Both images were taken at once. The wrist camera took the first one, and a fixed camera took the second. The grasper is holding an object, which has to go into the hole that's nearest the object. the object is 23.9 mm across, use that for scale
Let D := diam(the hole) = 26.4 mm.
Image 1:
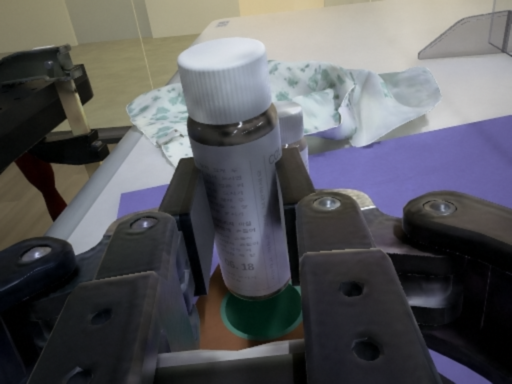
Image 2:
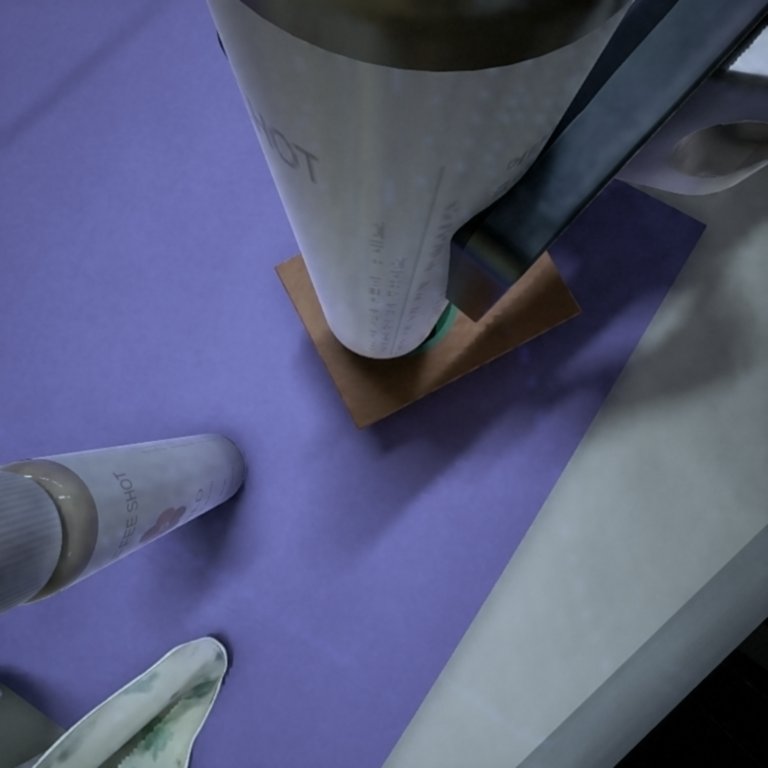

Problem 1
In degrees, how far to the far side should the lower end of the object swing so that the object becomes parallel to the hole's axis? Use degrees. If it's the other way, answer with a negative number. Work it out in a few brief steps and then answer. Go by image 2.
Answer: Lower end at (380,308)
30 mm back along its center line: (388,226)
If it were straight, that would be at (370,241)
The difference has a component of 15.1 px to the far side
At about 7.37 px/mm, that's 15.1 / 7.37 = 2.0 mm
Its top leans asin(2.0 / 30) = 4° that way, so its lower end points to the near side
So: 4

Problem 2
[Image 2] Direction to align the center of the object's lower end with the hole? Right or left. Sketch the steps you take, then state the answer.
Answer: Lower end at (380,308), hole at (397,296)
Gap along the axis ≈ 7.7 mm
Pushed straight in, it lands at (382,317)
Its miss has a component of 16.3 px left
Scale that way ≈ 4.14 px/mm
Offset = 16.3 / 4.14 = 3.9 mm
So: Right

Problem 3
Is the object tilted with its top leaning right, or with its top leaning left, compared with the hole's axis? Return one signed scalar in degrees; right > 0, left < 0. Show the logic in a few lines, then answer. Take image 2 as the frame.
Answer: Lower end at (380,308)
30 mm back along its center line: (388,226)
If it were straight, that would be at (370,241)
The difference has a component of 18.5 px right
At about 7.63 px/mm, that's 18.5 / 7.63 = 2.4 mm
Its top leans asin(2.4 / 30) = 5° that way, so its lower end points left
So: 5

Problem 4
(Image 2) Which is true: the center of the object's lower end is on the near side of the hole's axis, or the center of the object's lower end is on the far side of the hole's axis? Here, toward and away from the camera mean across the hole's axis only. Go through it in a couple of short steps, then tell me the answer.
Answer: Image 2: lower end at (380,308), hole at (397,296)
Image 1: lower end at (258,275), hole at (263,304)
Let g be the gap along the axis, d the offset away from image 2's camera, and s the offset to the right in image 2
s ≈ -3.9 mm
In image 2 it looks -2.5 mm out along the axis: 0.31 g + 0.95 d + 0.07 s = -2.5
In image 1 it looks 9.9 mm out along the axis: 0.7 g - 0.53 d - 0.48 s = 9.9
Solving: g = 7.8 mm, d = -4.9 mm
So: Near side

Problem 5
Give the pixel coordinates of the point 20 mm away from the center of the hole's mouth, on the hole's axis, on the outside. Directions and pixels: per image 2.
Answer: (397,261)

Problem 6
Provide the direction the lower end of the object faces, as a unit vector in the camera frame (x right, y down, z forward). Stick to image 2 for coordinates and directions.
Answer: [-0.04, 0.14, 0.99]

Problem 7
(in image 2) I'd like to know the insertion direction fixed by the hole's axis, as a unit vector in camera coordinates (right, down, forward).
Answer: [0.03, 0.07, 1.00]

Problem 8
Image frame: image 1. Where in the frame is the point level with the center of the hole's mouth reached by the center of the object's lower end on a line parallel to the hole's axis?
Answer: (260,291)

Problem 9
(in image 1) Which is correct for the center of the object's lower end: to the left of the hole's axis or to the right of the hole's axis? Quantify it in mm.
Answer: 0.4 mm left
